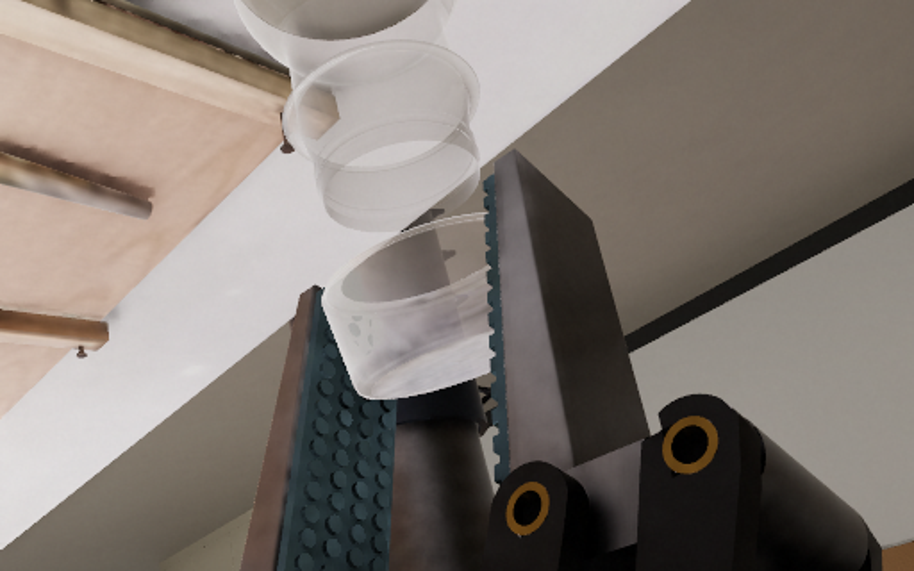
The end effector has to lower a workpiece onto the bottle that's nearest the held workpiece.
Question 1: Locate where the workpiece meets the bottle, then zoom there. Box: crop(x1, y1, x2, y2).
crop(250, 70, 600, 420)
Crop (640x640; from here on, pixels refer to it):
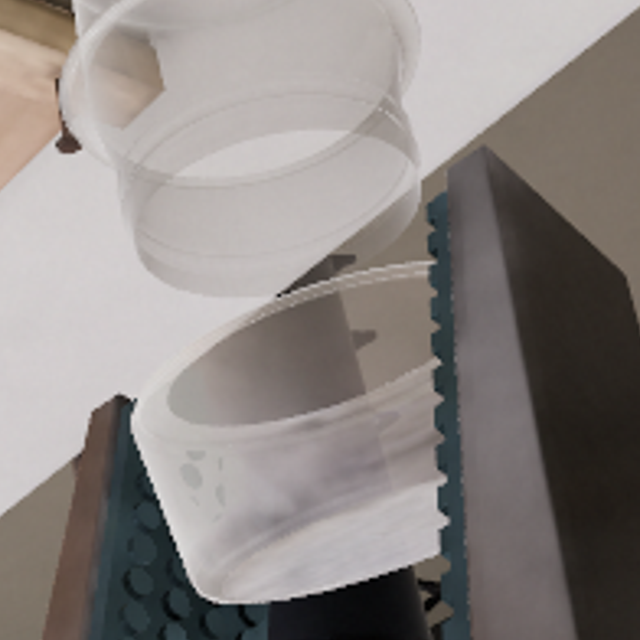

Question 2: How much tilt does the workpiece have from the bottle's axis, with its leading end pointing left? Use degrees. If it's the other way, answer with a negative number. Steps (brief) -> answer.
Leading end at [325, 357]
20 mm back along its center line: [387, 535]
If it were straight, that would be at [370, 533]
The difference has a component of 16.2 px right
At about 10.05 px/mm, that's 16.2 / 10.05 = 1.6 mm
Its tail end leans asin(1.6 / 20) = 5° that way, so its leading end points left
So: 5

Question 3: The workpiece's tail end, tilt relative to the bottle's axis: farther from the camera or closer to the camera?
Farther

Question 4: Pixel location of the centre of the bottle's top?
[274, 197]

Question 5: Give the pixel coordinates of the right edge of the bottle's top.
[422, 160]

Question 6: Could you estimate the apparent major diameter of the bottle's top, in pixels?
303 px

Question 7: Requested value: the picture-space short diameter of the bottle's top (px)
166 px

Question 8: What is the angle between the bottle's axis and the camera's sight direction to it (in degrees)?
57°

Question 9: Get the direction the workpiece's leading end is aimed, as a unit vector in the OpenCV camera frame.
[-0.32, -0.90, 0.29]

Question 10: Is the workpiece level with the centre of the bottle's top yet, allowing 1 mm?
No

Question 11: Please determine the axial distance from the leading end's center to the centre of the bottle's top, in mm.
20.8 mm

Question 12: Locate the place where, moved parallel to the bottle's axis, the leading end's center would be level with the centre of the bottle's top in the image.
[283, 193]
